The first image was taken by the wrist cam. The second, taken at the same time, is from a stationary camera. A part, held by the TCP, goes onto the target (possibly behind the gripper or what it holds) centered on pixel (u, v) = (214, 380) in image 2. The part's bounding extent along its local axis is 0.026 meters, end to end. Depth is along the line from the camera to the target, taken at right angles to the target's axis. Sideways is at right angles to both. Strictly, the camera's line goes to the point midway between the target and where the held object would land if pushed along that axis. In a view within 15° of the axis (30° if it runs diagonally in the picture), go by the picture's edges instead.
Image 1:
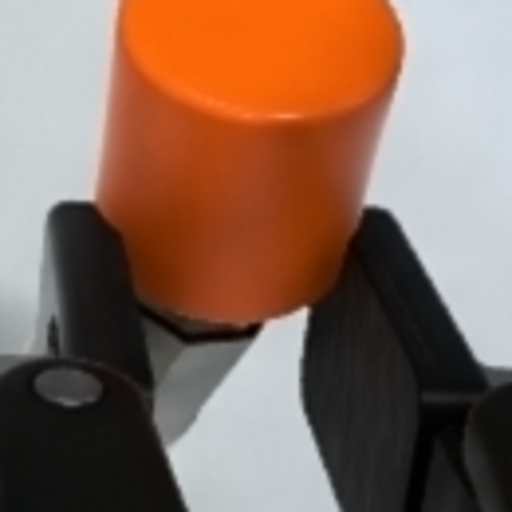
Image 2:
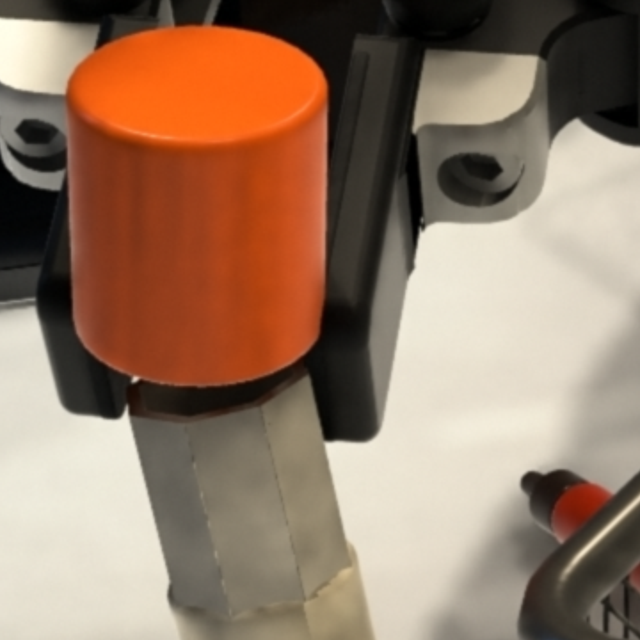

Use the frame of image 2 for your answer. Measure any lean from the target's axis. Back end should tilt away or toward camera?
away

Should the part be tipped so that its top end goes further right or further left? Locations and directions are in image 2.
left
